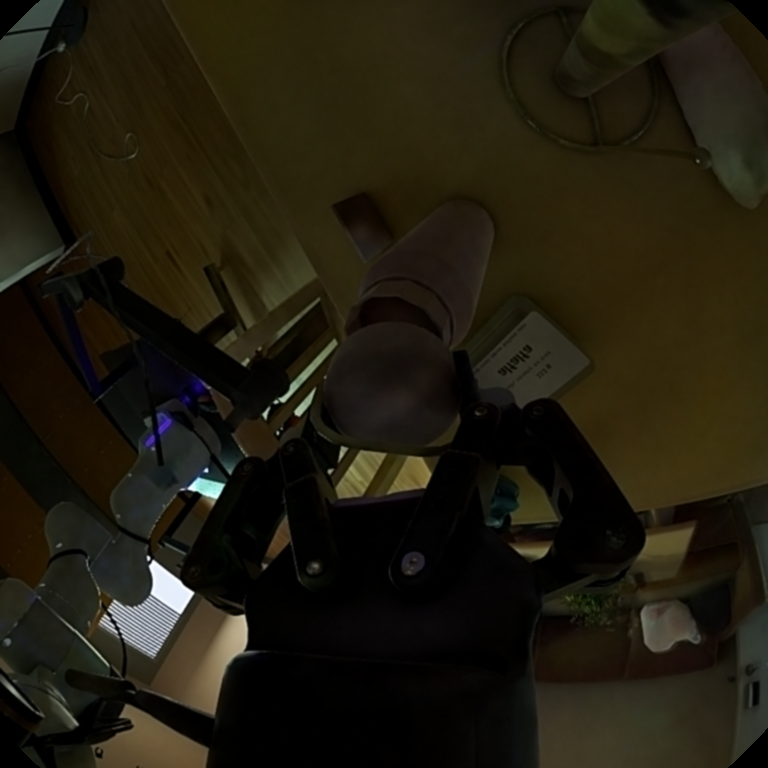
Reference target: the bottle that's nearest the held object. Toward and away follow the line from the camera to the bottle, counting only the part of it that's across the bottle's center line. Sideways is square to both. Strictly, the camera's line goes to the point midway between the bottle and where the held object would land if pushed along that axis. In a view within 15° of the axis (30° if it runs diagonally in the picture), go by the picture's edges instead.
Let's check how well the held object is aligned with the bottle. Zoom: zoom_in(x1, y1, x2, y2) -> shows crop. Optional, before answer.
zoom_in(280, 210, 530, 460)
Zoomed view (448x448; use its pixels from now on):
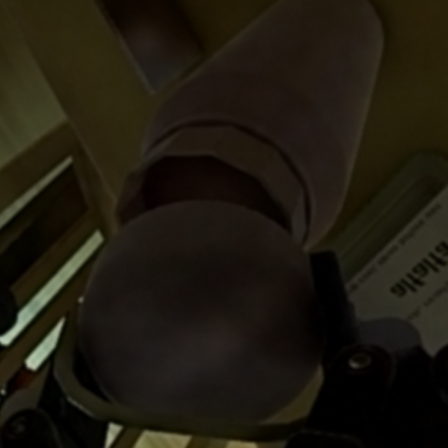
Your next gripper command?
Swing the held object's tail end 13° left and 10° away from the camera, pivoting on its leading end. Move the held object 9 mm left and 3 mm towards the camera. Then slide it straight on.
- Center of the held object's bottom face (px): [203, 305]
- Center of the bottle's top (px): [201, 235]
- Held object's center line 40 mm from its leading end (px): [195, 413]
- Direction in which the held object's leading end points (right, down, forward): [0.06, -0.57, 0.82]
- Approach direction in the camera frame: [0.33, -0.60, 0.73]
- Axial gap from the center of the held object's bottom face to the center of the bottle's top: 21 mm
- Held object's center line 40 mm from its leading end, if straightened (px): [145, 416]
